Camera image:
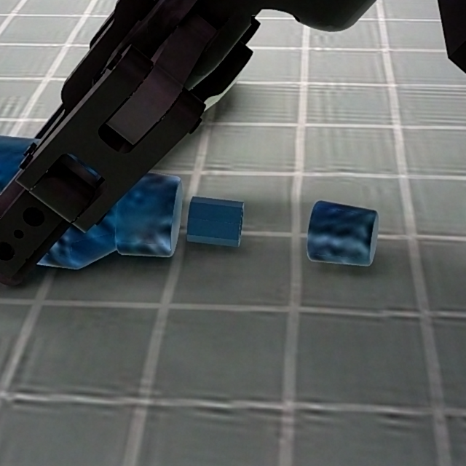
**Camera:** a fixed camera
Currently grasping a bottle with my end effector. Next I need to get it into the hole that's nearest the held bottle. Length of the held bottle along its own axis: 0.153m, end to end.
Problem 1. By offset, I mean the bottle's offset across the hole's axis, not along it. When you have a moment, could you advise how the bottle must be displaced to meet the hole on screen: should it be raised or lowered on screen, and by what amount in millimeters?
Raised, 1 mm
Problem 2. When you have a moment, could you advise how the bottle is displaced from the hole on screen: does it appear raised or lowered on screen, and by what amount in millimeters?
Lowered, 1 mm
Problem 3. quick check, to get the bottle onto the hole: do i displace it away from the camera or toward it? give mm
toward the camera, 9 mm
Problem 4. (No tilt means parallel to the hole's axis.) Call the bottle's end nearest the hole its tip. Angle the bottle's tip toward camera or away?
toward
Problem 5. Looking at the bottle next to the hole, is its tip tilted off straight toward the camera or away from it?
Its tip is tilted off away from the camera.
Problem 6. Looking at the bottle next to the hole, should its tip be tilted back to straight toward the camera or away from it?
Its tip should be tilted back toward the camera.
